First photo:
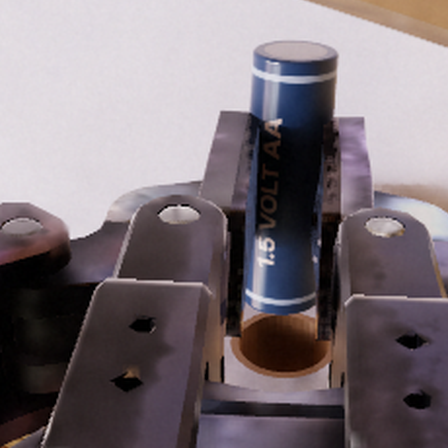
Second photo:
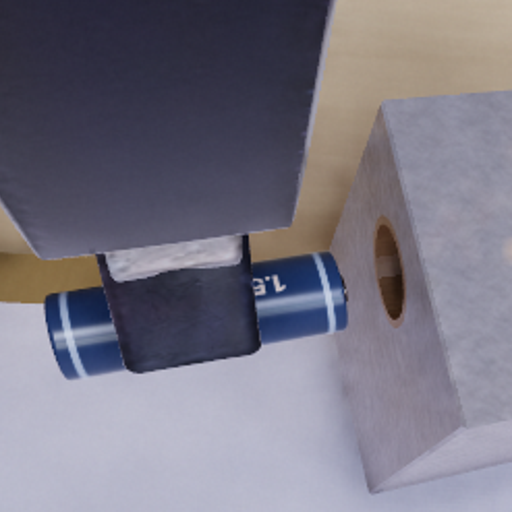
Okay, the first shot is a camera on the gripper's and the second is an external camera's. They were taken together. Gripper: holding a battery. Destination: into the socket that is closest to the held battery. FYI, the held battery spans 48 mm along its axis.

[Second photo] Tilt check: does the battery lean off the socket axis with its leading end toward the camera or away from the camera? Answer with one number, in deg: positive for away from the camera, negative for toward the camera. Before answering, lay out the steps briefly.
If it were straight, the battery would be seen about 78° from end-on
It's seen about 82° from end-on
Its rear end leans 82 - 78 = 4° away from the camera, so its leading end points toward the camera
So: -4
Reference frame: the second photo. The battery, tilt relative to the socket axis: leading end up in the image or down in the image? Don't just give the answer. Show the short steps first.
Leading end at [344, 290]
30 mm back along its center line: [170, 322]
If it were straight, that would be at [169, 316]
The difference has a component of 5.6 px down in the image
At about 5.95 px/mm, that's 5.6 / 5.95 = 0.9 mm
Its rear end leans asin(0.9 / 30) = 2° that way, so its leading end points up in the image
So: Up
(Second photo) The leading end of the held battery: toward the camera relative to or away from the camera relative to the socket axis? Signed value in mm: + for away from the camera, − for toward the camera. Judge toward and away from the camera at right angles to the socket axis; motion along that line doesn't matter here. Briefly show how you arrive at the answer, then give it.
The second photo: leading end at [344, 290], socket at [388, 272]
The first photo: leading end at [279, 300], socket at [283, 342]
Let g be the gap along the axis, d the offset away from the second photo's camera, and s the offset downward in the second photo
s ≈ 2.0 mm
In the second photo it looks 8.2 mm out along the axis: 0.97 g + 0.26 d = 8.2
In the first photo it looks -0.9 mm across the axis (right is positive): 0.76 d - 0.65 s = -0.9
Solving: g = 8.3 mm, d = 0.5 mm
So: 0.5
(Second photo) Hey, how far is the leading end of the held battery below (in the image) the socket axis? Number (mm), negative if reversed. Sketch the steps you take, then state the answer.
Leading end at [344, 290], socket at [388, 272]
Gap along the axis ≈ 8.3 mm
Pushed straight in, it lands at [389, 284]
Its miss has a component of 11.2 px down in the image
Scale that way ≈ 5.53 px/mm
Offset = 11.2 / 5.53 = 2.0 mm
So: 2.0
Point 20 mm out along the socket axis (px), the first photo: [285, 252]
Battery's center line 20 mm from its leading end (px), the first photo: [284, 202]
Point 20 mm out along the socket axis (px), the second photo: [277, 288]
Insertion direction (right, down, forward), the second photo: [0.94, -0.15, 0.32]
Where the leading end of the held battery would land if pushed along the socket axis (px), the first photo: [279, 336]
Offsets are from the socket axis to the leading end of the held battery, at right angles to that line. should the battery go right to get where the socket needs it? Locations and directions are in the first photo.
yes
